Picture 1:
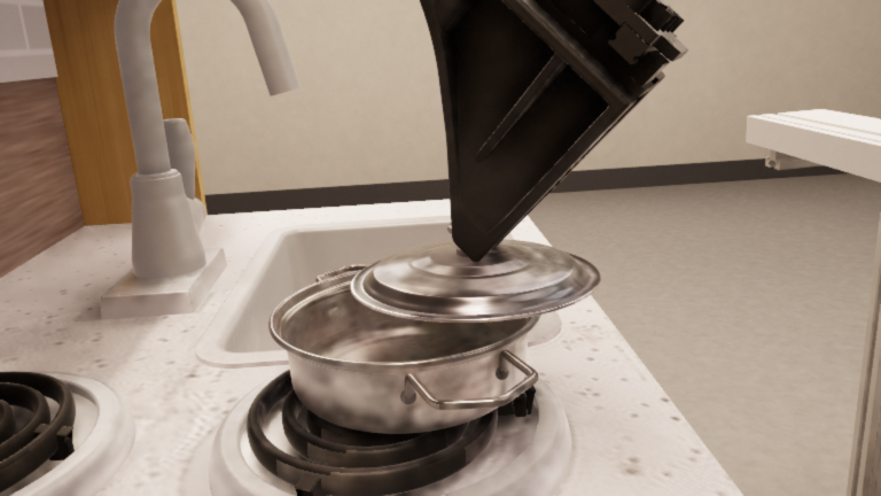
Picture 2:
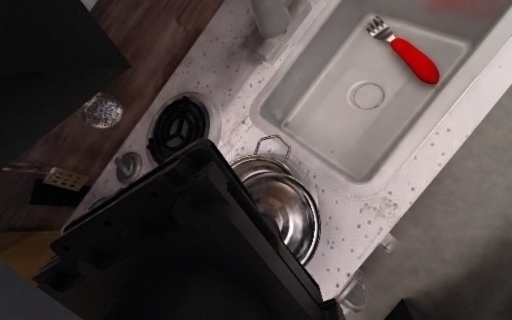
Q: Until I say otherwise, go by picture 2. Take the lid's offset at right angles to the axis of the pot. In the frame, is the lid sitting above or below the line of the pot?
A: Below
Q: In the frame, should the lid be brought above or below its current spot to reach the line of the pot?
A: Above
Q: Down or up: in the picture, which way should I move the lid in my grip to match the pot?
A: up
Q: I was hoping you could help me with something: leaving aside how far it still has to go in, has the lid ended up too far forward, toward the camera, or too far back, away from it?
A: forward
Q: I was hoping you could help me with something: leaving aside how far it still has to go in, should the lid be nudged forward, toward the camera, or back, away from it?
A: back
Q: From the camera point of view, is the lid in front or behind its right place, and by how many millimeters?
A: In front, 21.2 mm
